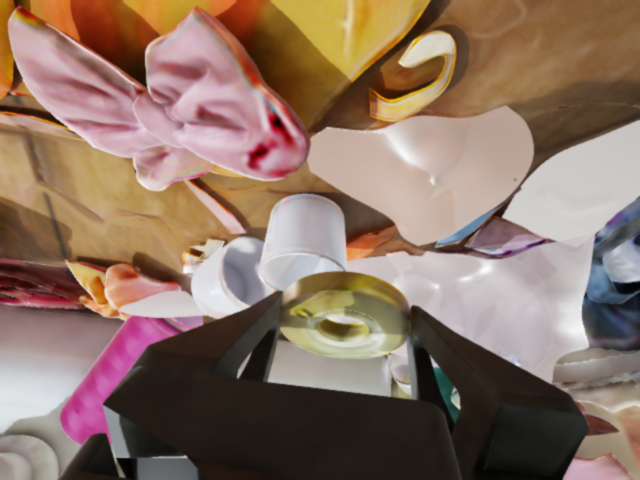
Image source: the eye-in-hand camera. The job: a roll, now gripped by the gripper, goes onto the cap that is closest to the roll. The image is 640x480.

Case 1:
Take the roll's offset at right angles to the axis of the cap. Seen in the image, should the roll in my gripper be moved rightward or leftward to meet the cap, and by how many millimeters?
Leftward, 20 mm

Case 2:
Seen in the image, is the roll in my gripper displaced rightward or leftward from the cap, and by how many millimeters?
Rightward, 20 mm

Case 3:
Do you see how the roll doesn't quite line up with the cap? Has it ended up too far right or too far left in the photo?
It's ended up too far right.

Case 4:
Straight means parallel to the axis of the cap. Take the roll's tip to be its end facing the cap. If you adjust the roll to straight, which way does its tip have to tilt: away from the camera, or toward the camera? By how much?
Toward the camera, 8 degrees

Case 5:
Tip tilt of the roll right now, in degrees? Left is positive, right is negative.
-4°

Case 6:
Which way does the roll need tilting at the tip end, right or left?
Left

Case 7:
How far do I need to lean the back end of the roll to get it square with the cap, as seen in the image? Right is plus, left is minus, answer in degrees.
4°

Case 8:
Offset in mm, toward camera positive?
3 mm

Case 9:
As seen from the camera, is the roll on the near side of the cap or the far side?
near

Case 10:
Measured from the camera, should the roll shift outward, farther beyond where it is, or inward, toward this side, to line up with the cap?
Outward
